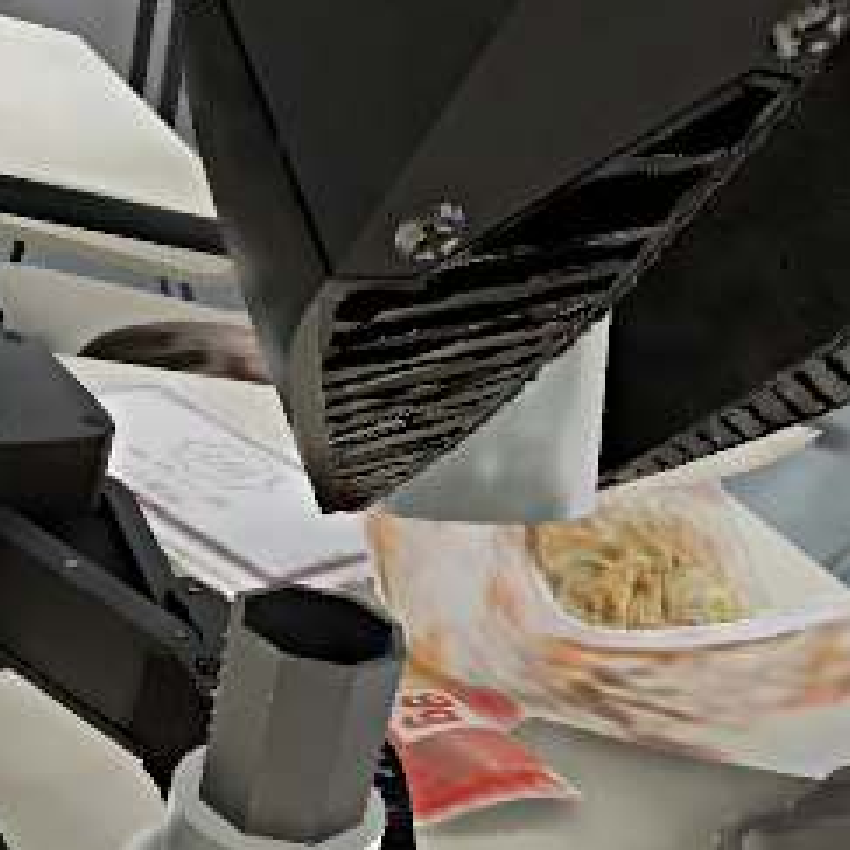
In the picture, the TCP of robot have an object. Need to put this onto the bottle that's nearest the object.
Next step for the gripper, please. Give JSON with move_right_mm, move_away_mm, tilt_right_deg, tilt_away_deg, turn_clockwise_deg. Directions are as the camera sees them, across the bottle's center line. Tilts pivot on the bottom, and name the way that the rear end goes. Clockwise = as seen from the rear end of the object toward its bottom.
{"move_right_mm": -13.5, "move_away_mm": -2.5, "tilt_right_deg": 12, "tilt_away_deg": -11, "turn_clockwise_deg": 0}
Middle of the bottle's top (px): (318, 624)
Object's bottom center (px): (471, 502)
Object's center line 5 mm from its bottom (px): (474, 457)
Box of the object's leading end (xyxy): [349, 485, 594, 524]
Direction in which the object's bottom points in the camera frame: [-0.03, 0.95, 0.32]
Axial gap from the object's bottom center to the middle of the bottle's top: 17.9 mm
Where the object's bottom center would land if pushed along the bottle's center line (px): (433, 643)
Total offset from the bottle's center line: 13.7 mm
